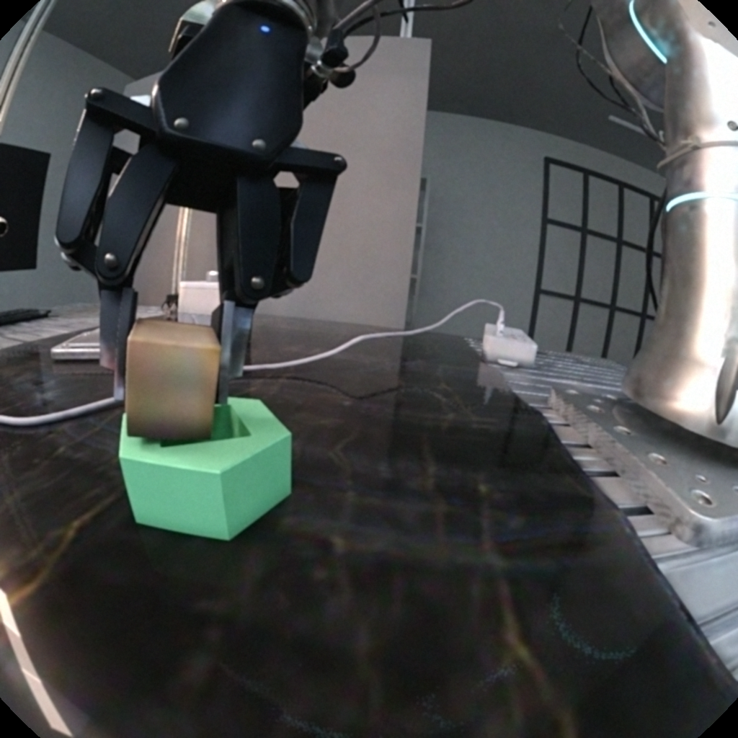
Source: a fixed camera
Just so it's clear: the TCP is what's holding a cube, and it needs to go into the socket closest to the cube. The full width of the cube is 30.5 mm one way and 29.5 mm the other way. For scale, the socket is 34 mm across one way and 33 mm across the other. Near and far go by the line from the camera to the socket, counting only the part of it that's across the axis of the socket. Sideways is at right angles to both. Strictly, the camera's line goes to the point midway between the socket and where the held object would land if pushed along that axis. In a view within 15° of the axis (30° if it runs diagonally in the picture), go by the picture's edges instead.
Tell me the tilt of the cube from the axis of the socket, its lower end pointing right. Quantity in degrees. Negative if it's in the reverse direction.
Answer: -8

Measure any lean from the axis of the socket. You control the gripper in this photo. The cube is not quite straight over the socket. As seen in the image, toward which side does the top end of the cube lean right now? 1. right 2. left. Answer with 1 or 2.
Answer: 1

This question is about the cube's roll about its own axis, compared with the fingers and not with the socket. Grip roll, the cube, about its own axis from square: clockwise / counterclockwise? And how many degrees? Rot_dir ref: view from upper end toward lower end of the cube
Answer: Clockwise, 3°

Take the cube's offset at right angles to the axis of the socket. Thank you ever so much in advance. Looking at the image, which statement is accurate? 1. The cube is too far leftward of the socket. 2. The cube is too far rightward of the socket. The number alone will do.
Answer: 1

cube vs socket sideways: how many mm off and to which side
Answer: 12.4 mm, left

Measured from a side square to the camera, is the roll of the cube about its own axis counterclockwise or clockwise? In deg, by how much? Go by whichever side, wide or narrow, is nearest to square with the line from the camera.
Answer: Counterclockwise, 2°

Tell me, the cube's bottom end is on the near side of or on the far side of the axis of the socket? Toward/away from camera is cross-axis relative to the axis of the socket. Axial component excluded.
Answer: Near side

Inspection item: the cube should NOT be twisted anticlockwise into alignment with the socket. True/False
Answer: False

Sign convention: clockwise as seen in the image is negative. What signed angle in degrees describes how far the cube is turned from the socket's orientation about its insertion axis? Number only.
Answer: -3

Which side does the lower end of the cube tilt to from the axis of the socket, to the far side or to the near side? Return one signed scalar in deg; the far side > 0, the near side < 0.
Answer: 5

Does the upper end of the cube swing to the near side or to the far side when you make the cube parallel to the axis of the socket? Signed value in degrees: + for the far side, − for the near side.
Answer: 5

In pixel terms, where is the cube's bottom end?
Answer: [168, 419]

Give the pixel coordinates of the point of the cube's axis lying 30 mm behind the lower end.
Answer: [173, 341]

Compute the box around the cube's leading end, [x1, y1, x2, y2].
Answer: [126, 399, 211, 441]

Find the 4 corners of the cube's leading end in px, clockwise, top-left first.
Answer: [132, 399], [202, 404], [211, 441], [126, 438]

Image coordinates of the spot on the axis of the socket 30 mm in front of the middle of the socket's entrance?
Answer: [196, 346]

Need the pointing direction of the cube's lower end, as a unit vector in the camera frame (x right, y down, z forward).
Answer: [-0.26, 0.93, 0.25]

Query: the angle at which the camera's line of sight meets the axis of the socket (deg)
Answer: 66°

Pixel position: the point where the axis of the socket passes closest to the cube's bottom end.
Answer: [199, 415]
